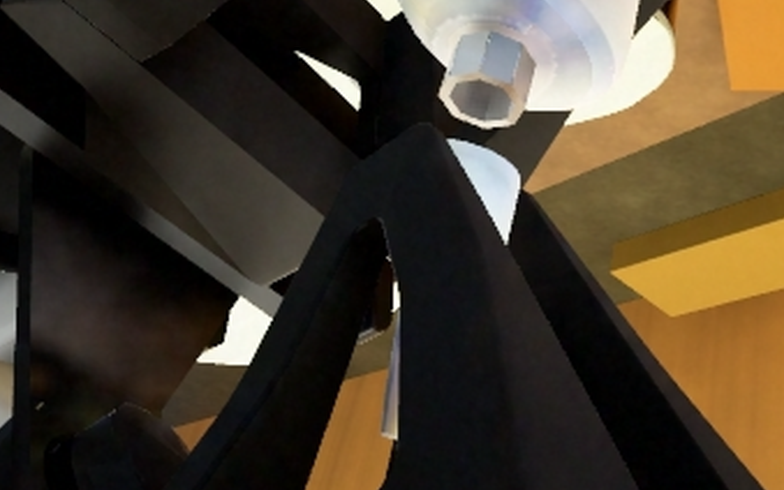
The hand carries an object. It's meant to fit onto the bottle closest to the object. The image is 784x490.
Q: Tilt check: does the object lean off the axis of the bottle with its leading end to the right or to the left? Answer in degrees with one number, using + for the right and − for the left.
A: -2

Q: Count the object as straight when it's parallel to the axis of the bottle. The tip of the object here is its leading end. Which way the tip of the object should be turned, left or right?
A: It should be turned to the right.

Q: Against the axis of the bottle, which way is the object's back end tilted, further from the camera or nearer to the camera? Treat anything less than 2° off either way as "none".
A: further

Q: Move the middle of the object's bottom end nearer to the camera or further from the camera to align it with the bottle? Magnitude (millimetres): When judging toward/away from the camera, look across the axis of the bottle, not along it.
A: nearer, 1 mm

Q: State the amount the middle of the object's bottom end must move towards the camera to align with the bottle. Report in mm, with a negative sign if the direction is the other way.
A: 1

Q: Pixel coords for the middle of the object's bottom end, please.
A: (460, 170)

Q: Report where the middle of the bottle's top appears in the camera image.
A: (481, 101)

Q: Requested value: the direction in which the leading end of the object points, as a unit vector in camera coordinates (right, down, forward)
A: [0.20, -0.82, 0.53]

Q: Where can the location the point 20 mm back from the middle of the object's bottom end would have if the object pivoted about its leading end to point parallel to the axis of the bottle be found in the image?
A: (420, 303)

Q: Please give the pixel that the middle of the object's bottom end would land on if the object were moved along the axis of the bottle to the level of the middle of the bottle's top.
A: (480, 103)
